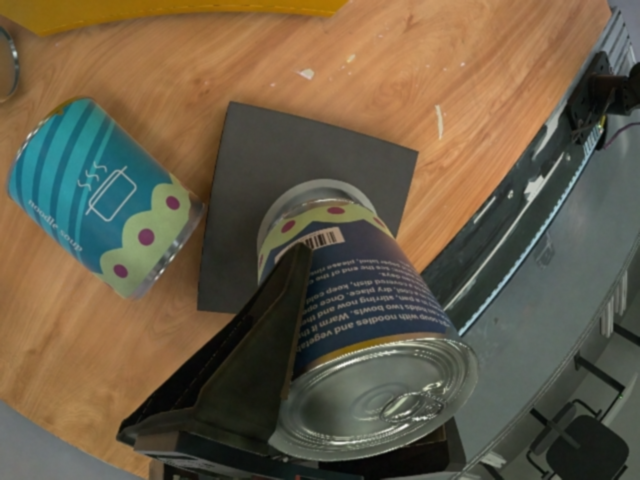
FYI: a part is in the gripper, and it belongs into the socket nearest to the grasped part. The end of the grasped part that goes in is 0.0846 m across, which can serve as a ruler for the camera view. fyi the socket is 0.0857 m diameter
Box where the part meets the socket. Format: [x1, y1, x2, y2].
[170, 90, 560, 480]
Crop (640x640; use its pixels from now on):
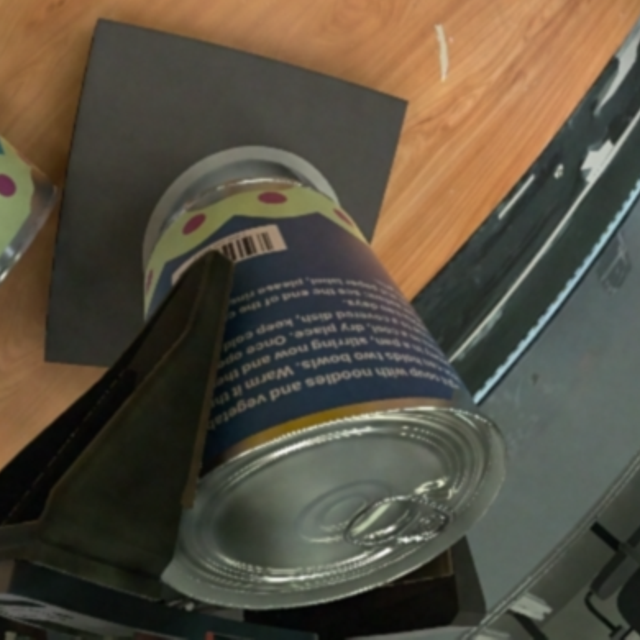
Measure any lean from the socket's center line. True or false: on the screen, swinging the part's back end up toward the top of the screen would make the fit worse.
False
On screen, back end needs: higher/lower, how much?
Higher, 11°
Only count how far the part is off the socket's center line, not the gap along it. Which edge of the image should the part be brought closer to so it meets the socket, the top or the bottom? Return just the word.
bottom
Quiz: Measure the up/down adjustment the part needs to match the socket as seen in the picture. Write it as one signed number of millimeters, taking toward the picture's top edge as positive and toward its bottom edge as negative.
-4 mm
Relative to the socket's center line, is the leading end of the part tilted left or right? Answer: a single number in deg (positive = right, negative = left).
+9
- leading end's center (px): [256, 277]
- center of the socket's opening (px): [250, 253]
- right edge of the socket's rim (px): [334, 244]
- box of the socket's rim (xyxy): [156, 159, 334, 338]
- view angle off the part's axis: 34°
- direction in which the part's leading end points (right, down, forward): [-0.16, -0.49, 0.86]
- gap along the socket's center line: 37 mm
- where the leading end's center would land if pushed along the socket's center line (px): [229, 248]
